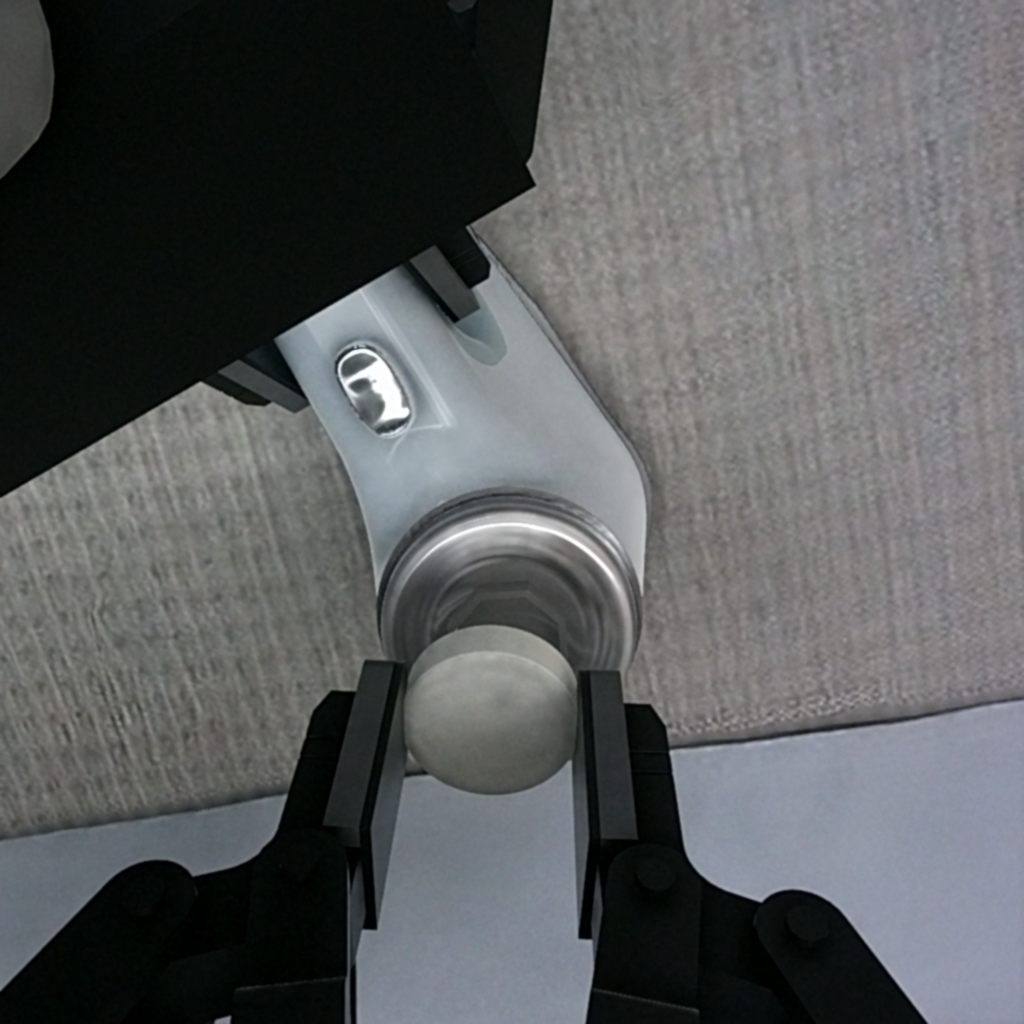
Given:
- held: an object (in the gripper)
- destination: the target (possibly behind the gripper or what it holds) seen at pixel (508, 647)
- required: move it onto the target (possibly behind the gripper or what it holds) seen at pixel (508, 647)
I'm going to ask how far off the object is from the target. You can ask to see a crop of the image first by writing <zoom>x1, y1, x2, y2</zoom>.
<zoom>400, 500, 750, 850</zoom>
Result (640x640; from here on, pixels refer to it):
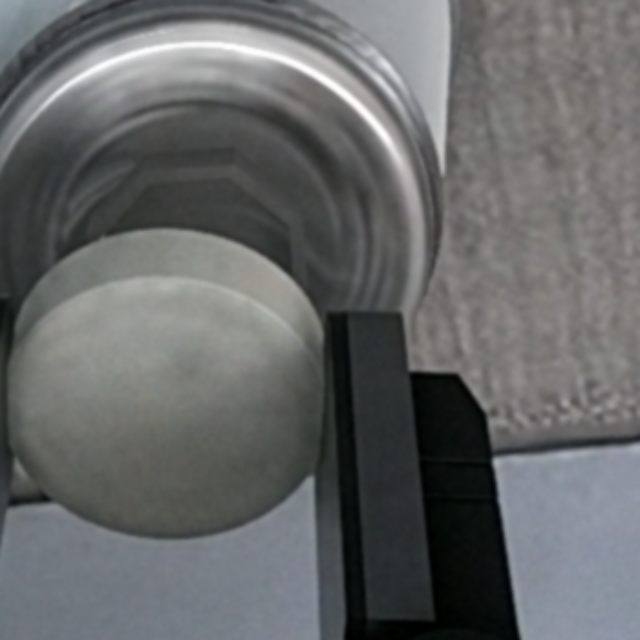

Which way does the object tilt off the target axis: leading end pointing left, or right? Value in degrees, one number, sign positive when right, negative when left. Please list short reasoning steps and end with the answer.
Leading end at (169, 362)
10 mm back along its center line: (163, 429)
If it were straight, that would be at (166, 411)
The difference has a component of 1.7 px left
At about 11.04 px/mm, that's 1.7 / 11.04 = 0.2 mm
Its rear end leans asin(0.2 / 10) = 1° that way, so its leading end points right
=> +1

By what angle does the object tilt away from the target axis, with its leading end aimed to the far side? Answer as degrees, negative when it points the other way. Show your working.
Leading end at (169, 362)
10 mm back along its center line: (163, 429)
If it were straight, that would be at (166, 411)
The difference has a component of 19.8 px to the far side
At about 10.0 px/mm, that's 19.8 / 10.0 = 2.0 mm
Its rear end leans asin(2.0 / 10) = 12° that way, so its leading end points to the near side
=> -12

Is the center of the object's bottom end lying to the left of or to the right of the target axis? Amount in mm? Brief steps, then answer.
Leading end at (169, 362), target at (198, 269)
Gap along the axis ≈ 22.5 mm
Pushed straight on, it lands at (175, 268)
Its miss has a component of 23.0 px left
Scale that way ≈ 9.32 px/mm
Offset = 23.0 / 9.32 = 2.5 mm
=> left, 2.5 mm

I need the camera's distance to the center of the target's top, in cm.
20.0 cm

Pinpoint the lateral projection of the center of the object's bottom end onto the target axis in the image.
(195, 362)

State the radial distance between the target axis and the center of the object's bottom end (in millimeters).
2.5 mm
